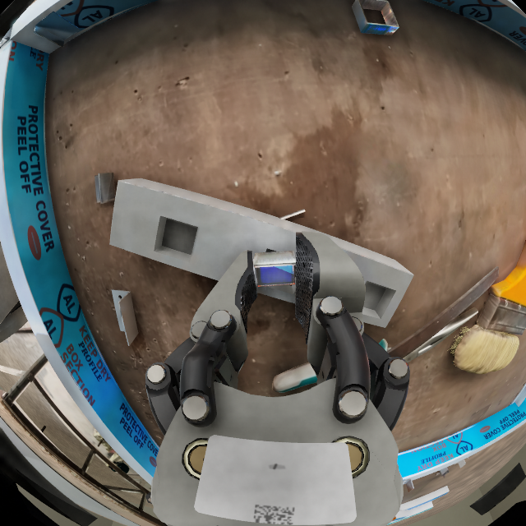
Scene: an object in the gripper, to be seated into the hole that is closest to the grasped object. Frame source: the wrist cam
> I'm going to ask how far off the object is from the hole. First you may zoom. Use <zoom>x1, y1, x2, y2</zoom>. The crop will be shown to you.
<zoom>240, 210, 350, 320</zoom>
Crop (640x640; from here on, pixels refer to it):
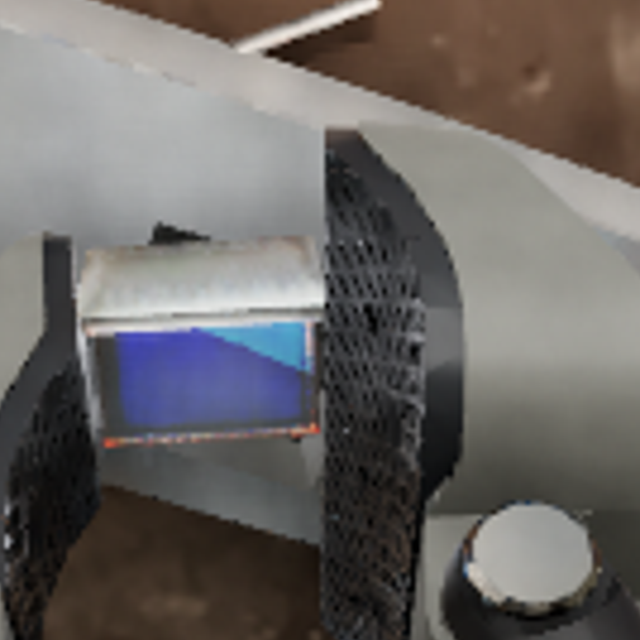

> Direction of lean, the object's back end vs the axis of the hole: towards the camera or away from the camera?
Towards

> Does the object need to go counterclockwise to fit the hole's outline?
No

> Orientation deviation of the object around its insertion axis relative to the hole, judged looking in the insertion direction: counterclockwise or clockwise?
counterclockwise

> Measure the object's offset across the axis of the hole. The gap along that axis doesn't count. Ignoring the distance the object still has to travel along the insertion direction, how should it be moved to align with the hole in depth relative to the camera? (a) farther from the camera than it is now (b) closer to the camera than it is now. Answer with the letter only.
a
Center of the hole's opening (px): [237, 362]
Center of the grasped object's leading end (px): [206, 341]
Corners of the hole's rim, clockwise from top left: [156, 221], [389, 296], [310, 492], [88, 425]
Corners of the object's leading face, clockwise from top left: [88, 249], [311, 235], [319, 429], [105, 441]
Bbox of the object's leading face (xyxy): [88, 235, 319, 441]
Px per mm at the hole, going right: 10.2
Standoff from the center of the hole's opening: 2.1 mm
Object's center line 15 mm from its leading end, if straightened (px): [209, 404]
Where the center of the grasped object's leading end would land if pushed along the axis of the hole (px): [205, 333]
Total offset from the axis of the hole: 4.4 mm
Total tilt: 2.7°
